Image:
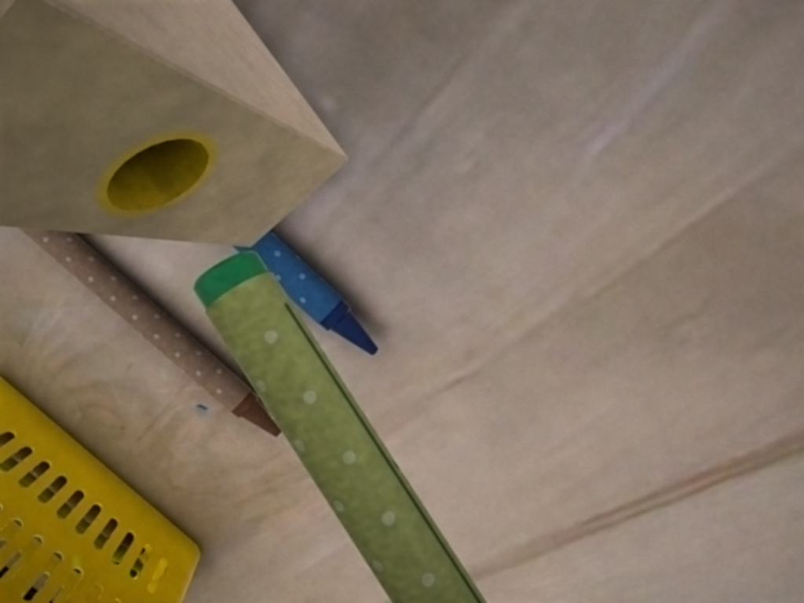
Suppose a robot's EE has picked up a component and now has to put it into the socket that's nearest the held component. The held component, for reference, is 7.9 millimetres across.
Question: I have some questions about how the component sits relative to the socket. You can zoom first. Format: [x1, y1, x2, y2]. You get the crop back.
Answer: [0, 40, 500, 540]
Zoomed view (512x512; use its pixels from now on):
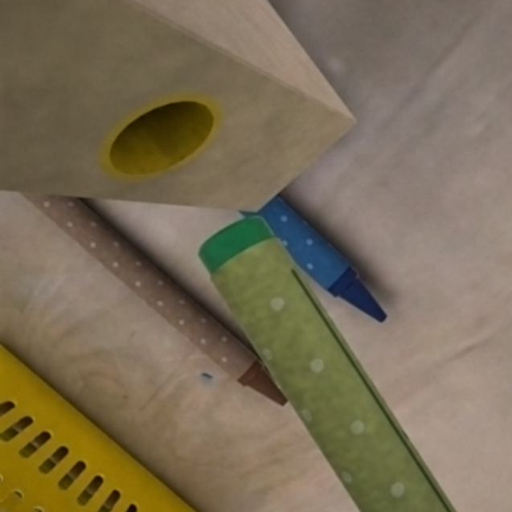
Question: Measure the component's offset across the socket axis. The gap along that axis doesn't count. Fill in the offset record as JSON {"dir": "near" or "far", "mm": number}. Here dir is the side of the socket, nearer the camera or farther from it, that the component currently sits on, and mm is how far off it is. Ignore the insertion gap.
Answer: {"dir": "far", "mm": 3}
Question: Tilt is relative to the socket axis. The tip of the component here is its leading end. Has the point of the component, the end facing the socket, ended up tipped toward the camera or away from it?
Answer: Toward the camera
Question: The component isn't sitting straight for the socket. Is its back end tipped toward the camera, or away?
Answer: Away
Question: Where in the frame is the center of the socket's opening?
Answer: (164, 139)
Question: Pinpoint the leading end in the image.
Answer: (229, 234)
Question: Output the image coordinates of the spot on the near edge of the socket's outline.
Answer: (145, 112)
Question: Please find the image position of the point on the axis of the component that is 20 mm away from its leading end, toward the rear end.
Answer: (335, 398)
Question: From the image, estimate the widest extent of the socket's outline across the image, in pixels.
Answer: 113 px
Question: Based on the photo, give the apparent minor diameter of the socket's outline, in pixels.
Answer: 59 px
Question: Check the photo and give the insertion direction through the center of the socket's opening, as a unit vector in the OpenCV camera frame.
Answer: [-0.58, -0.80, 0.13]
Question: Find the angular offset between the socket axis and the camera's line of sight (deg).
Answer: 60°
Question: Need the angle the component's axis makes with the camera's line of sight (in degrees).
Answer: 76°
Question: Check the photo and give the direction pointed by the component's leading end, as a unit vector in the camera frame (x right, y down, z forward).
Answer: [-0.55, -0.84, 0.02]
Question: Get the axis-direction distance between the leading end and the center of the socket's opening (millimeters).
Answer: 11 mm
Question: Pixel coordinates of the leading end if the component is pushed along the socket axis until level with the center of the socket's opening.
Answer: (174, 153)
